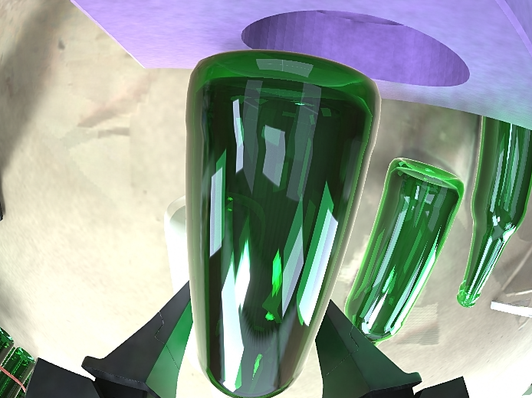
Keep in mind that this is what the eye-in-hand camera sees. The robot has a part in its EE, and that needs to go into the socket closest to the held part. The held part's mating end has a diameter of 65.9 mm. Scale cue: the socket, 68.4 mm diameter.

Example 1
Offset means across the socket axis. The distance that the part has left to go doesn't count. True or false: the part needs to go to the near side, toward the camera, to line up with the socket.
True
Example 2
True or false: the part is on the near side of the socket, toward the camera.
False
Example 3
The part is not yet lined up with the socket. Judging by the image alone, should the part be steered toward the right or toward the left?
Toward the right
